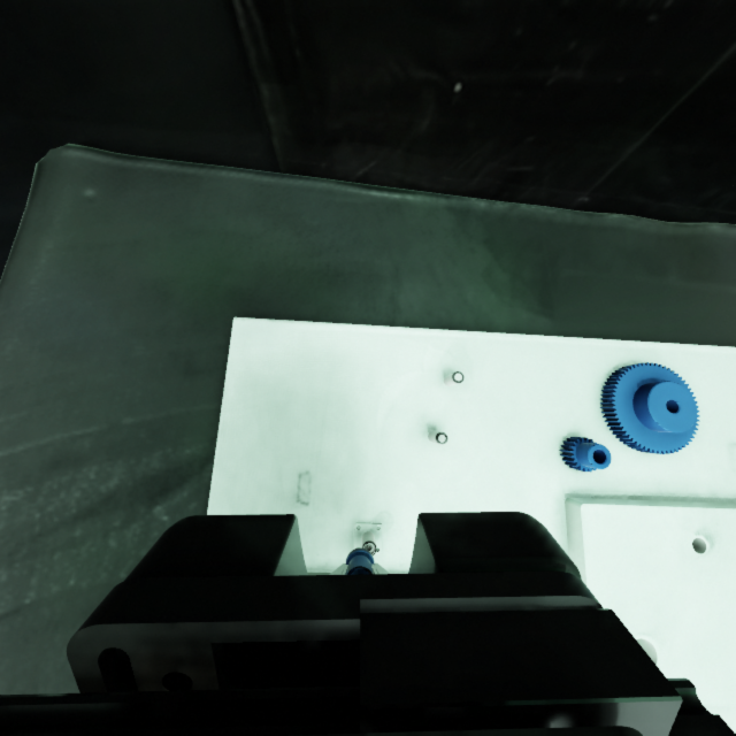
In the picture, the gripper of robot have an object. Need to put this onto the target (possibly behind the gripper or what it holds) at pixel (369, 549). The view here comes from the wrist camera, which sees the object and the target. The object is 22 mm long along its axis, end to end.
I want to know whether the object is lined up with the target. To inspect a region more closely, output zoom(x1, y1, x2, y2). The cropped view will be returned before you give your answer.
zoom(280, 490, 400, 610)
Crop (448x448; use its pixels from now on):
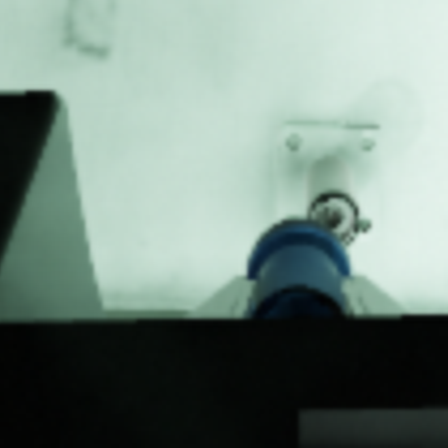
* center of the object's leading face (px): (299, 270)
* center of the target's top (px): (333, 222)
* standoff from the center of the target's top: 21 mm
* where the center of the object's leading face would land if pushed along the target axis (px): (295, 202)
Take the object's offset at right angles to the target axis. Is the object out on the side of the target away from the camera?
No
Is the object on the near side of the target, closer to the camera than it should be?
Yes
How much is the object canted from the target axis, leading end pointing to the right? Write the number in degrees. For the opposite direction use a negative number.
2.1
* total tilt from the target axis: 5.7°
